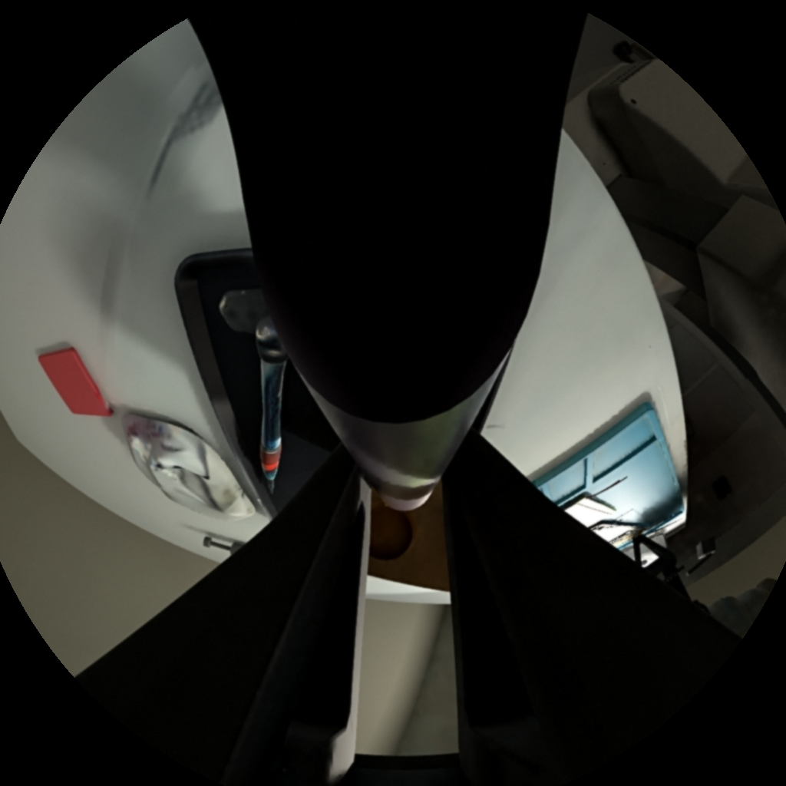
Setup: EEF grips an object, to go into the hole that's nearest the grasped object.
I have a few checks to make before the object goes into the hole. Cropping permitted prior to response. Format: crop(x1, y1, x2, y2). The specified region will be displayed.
crop(210, 260, 570, 620)
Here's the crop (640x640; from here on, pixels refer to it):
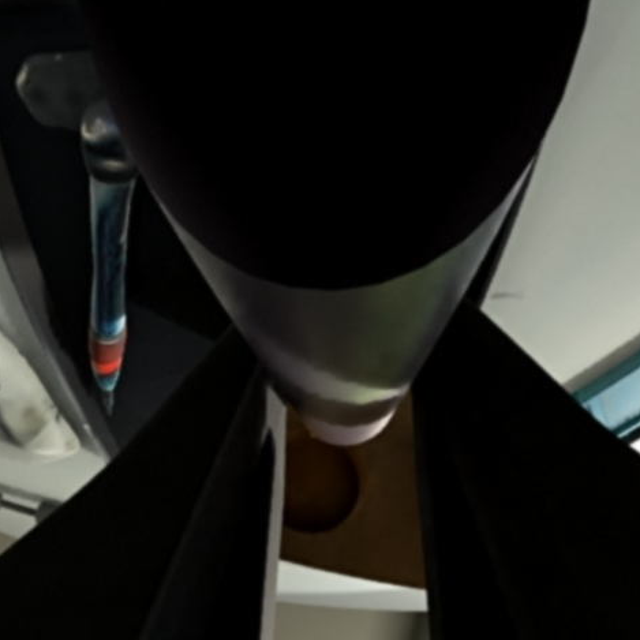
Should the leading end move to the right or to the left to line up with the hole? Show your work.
Leading end at (345, 395), hole at (312, 478)
Gap along the axis ≈ 12.7 mm
Pushed straight in, it lands at (336, 413)
Its miss has a component of 24.2 px to the right
Scale that way ≈ 5.23 px/mm
Offset = 24.2 / 5.23 = 4.6 mm
Answer: left
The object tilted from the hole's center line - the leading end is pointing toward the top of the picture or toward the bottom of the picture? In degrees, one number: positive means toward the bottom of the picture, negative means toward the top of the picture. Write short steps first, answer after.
Leading end at (345, 395)
50 mm back along its center line: (343, 290)
If it were straight, that would be at (413, 229)
The difference has a component of 59.2 px toward the bottom of the picture
At about 9.84 px/mm, that's 59.2 / 9.84 = 6.0 mm
Its rear end leans asin(6.0 / 50) = 7° that way, so its leading end points toward the top of the picture
Answer: -7
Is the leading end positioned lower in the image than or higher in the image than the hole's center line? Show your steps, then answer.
Leading end at (345, 395), hole at (312, 478)
Gap along the axis ≈ 12.7 mm
Pushed straight in, it lands at (336, 413)
Its miss has a component of 64.8 px toward the top of the picture
Scale that way ≈ 5.01 px/mm
Offset = 64.8 / 5.01 = 12.9 mm
Answer: higher
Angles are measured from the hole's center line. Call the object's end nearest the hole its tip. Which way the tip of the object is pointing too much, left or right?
It points too much to the right.
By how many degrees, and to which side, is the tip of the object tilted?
7° to the right
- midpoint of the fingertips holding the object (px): (347, 324)
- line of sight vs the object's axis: 10°
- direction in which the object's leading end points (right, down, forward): [0.04, 0.46, 0.89]
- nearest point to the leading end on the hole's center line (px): (318, 467)
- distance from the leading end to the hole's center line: 13.7 mm
